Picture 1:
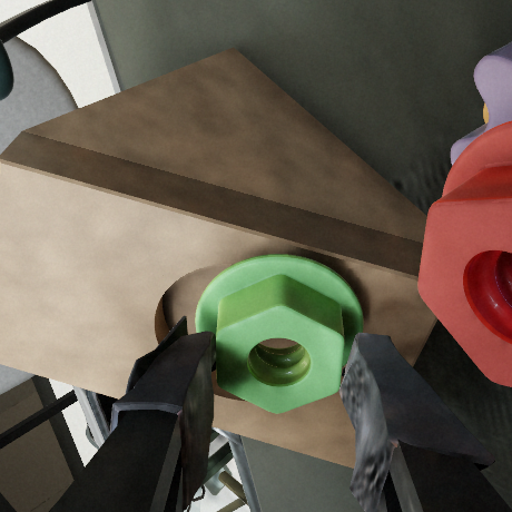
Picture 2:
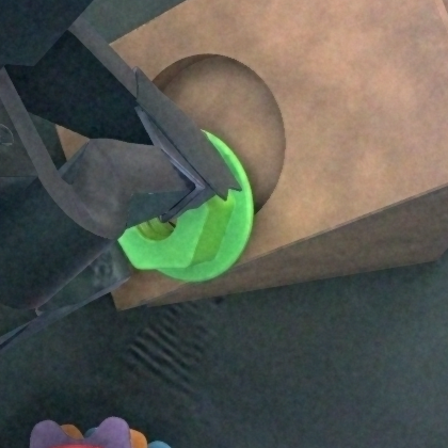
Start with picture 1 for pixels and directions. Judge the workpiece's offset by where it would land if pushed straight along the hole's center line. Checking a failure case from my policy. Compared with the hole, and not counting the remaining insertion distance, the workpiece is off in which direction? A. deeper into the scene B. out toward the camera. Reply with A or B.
B

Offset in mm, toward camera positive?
11 mm

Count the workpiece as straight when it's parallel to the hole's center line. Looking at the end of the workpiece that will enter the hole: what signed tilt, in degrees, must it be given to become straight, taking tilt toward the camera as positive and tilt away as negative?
2.6°

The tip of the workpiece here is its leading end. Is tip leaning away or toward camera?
away

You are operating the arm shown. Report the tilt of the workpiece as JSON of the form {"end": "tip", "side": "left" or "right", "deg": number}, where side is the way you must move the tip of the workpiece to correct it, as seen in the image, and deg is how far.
{"end": "tip", "side": "right", "deg": 5.7}

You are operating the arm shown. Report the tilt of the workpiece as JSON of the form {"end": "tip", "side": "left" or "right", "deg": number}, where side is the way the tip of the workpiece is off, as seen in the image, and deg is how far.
{"end": "tip", "side": "left", "deg": 5.7}

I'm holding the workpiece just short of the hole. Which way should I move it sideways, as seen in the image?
Left.

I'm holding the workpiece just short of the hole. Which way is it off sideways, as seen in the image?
Right.
